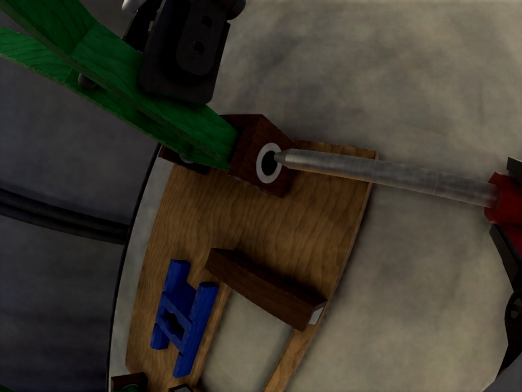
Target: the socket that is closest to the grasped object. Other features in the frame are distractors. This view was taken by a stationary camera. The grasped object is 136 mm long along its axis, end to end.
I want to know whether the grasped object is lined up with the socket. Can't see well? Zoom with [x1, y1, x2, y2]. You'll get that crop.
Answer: [230, 100, 340, 210]
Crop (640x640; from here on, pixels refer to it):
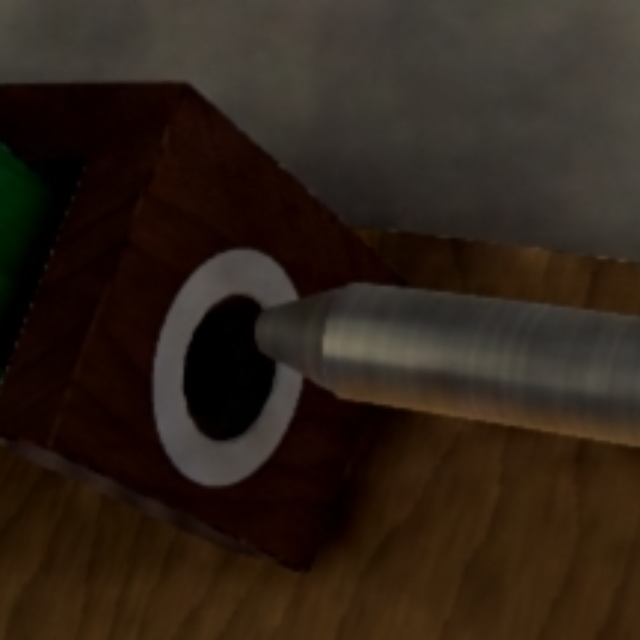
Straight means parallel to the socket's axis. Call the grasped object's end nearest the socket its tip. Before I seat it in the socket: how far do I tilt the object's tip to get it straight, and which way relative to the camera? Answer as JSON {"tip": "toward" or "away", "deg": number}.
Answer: {"tip": "away", "deg": 6.3}
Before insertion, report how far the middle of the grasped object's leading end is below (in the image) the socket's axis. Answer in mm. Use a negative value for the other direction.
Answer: -3.6
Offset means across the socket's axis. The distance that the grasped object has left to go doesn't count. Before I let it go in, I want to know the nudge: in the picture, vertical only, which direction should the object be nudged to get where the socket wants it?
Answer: Down
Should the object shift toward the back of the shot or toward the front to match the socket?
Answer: Toward the back
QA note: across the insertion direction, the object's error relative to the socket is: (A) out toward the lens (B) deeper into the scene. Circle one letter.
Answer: A
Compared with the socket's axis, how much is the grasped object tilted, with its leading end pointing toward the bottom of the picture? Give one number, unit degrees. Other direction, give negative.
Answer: 2.1
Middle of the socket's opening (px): x=231, y=368
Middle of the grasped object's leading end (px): x=264, y=330
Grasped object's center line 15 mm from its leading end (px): x=435, y=352
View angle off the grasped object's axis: 59.8 deg
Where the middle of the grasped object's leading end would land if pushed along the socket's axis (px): x=190, y=318
